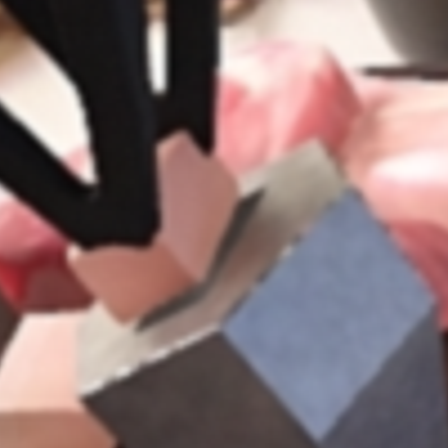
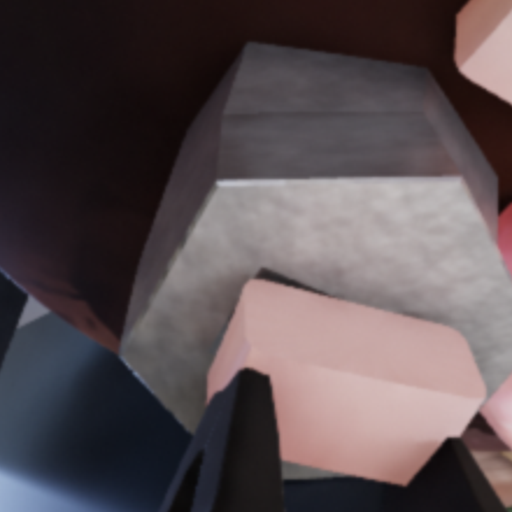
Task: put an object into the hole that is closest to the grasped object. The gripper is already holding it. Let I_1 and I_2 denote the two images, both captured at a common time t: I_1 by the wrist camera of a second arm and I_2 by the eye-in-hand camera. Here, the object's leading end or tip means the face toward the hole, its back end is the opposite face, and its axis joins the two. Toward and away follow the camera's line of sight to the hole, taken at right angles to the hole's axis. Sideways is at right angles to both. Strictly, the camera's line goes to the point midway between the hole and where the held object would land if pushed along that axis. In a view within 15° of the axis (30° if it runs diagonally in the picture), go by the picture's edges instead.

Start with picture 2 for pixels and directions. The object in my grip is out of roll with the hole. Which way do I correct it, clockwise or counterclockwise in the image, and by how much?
Clockwise, by 9°.
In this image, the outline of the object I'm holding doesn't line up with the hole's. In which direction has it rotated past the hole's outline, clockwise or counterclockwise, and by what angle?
Counterclockwise, 9°.
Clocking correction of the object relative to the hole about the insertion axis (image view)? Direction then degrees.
CW 9 deg
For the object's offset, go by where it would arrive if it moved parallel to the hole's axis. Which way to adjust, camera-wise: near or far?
Far.
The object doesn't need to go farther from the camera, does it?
Yes, it does.
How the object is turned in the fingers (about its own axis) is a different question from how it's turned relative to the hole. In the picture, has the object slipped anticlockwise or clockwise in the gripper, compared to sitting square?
anticlockwise
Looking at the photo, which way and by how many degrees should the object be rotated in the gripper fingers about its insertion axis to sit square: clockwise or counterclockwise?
clockwise, 7°
